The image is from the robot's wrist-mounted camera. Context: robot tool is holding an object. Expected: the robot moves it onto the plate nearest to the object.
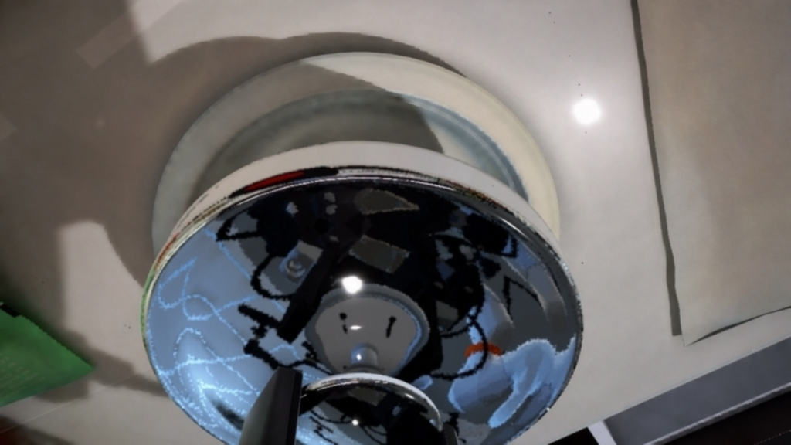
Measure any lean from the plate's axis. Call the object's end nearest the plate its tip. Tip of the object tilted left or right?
Right

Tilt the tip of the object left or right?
Left

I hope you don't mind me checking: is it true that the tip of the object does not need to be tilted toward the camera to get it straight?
Yes

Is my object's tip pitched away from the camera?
No.

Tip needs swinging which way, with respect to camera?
Away from the camera.

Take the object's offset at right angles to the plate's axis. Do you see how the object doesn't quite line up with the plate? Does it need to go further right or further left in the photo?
It needs to go further left.

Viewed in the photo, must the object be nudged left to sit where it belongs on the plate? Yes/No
Yes

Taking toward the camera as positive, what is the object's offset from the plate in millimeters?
-2.4 mm

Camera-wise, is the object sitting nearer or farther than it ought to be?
farther
